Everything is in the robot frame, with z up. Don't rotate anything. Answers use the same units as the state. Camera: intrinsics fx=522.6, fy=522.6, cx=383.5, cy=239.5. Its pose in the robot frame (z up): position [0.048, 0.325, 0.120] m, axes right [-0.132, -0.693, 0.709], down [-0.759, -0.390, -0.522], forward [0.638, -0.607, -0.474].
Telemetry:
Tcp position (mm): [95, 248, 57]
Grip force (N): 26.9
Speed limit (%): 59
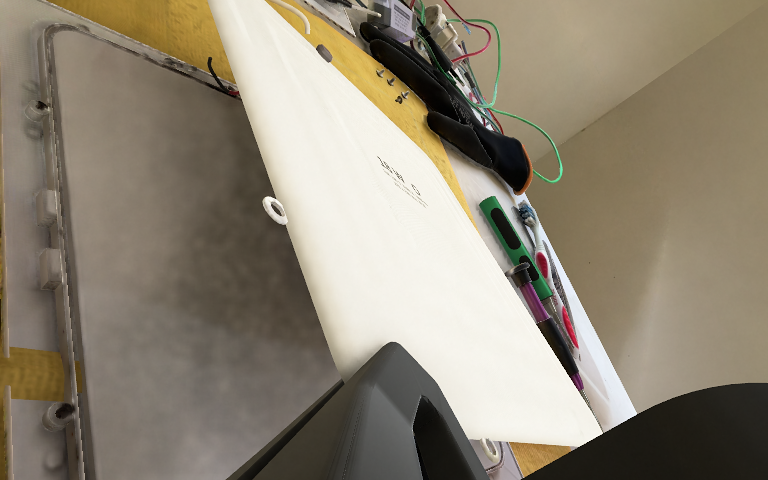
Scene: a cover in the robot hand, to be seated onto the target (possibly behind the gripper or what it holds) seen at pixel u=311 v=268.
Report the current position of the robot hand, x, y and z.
[95, 248, 57]
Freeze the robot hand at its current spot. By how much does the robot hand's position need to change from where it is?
[0, 0, 0]
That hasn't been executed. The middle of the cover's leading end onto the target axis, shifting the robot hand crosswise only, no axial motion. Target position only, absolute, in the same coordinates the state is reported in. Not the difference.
[88, 265, 57]
